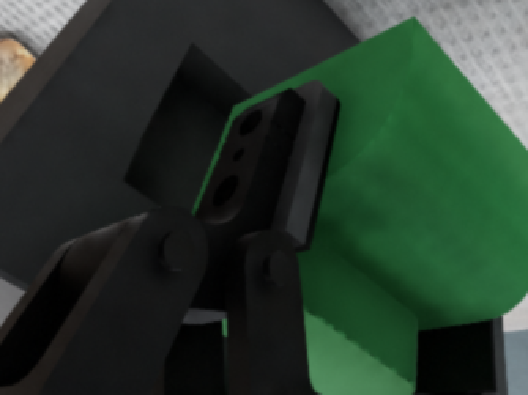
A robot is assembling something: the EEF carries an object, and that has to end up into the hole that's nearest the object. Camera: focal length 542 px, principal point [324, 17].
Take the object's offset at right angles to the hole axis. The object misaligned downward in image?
Yes
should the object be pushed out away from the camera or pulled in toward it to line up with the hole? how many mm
pushed out away from the camera, 12 mm
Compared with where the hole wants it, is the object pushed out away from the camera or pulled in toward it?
Pulled in
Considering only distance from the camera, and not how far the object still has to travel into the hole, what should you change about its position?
Move it farther from the camera
